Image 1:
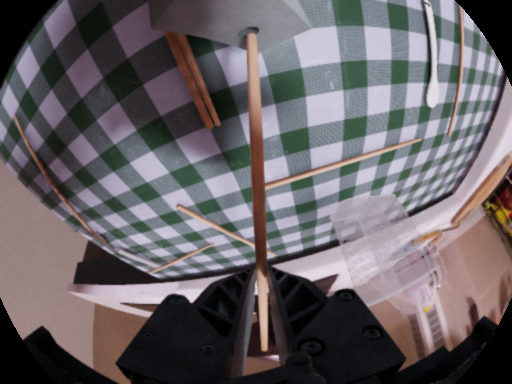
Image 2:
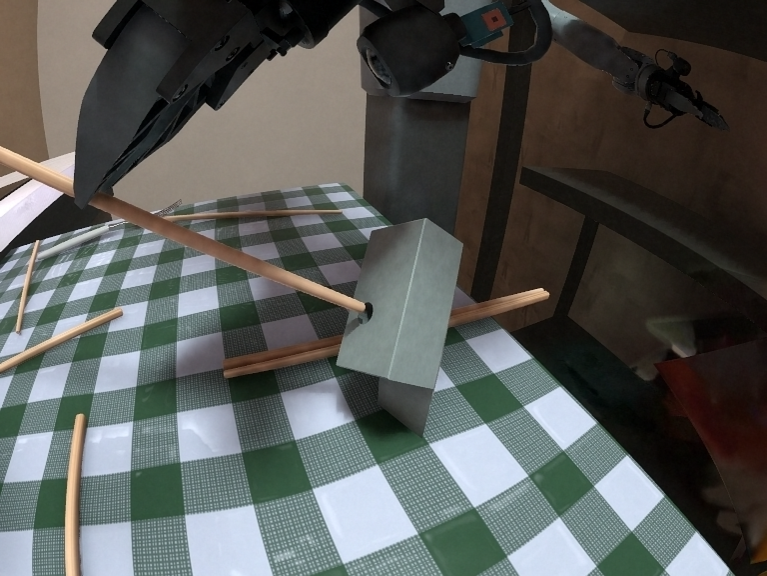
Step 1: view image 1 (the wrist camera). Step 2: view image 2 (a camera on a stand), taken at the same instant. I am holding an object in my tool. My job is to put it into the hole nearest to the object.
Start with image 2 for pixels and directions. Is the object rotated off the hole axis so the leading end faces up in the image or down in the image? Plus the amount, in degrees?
0°
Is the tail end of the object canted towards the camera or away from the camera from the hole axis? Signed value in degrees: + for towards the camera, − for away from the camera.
-15
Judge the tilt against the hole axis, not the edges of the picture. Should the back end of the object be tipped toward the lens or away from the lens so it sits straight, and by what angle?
Toward the lens, 15°
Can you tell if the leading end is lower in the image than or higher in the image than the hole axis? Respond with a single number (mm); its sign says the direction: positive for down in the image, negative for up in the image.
-1
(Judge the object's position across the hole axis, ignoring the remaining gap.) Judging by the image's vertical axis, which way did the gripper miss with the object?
Up
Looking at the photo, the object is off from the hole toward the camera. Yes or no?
Yes
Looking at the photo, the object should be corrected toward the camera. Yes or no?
No
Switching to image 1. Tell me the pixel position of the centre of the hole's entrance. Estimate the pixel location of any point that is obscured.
(248, 32)
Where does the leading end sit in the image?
(251, 34)
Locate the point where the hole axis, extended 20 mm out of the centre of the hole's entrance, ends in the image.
(261, 68)
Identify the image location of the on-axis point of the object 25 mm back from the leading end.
(253, 86)
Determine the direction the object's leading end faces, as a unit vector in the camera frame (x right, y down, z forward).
[-0.04, -0.93, -0.35]
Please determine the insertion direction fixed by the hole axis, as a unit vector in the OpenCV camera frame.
[-0.28, -0.93, -0.24]
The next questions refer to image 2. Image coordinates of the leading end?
(363, 308)
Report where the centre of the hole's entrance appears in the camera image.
(365, 313)
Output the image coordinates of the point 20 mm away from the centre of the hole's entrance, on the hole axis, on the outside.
(325, 298)
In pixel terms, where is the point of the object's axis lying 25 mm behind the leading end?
(307, 286)
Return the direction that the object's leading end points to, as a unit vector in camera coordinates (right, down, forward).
[0.85, 0.36, 0.38]
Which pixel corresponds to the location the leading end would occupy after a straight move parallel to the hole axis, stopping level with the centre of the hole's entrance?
(368, 310)
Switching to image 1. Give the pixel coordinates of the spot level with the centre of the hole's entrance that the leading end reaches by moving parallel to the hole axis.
(249, 30)
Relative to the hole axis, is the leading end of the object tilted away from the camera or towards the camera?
towards
